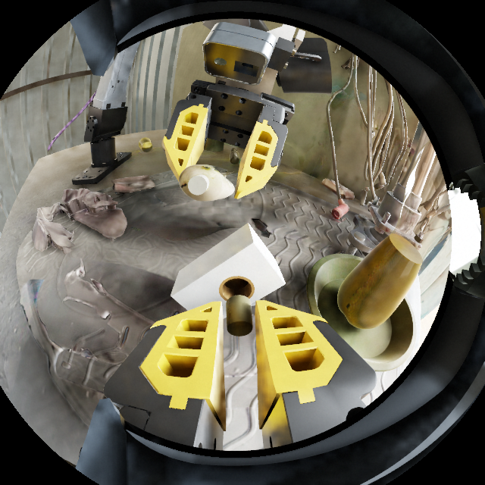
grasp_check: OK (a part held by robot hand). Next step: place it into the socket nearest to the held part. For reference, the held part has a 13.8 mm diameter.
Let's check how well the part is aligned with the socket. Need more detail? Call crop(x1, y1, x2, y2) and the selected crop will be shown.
crop(190, 250, 290, 350)
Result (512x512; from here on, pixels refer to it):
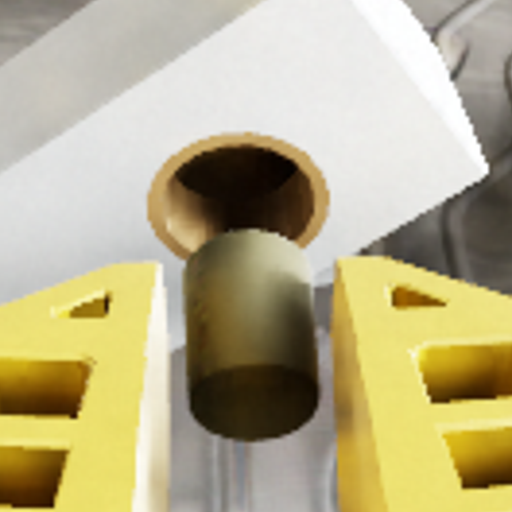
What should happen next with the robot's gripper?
Move the part 6.4 mm toward the camera. Then slide it straight in.
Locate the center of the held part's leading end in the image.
(246, 276)
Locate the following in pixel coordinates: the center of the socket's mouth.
(238, 206)
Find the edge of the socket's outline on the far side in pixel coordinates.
(242, 262)
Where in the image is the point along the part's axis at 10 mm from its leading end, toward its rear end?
(250, 344)
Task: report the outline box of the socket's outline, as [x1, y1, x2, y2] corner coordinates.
[161, 145, 314, 262]
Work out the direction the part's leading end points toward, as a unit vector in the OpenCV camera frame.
[-0.05, -0.43, 0.90]
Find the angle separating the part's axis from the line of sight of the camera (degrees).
44°
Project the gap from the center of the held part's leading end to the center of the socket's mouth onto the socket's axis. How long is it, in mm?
4.2 mm
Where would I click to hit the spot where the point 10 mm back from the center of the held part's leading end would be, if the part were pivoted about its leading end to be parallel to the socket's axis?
(252, 344)
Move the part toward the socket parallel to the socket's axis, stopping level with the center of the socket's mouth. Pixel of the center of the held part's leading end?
(244, 250)
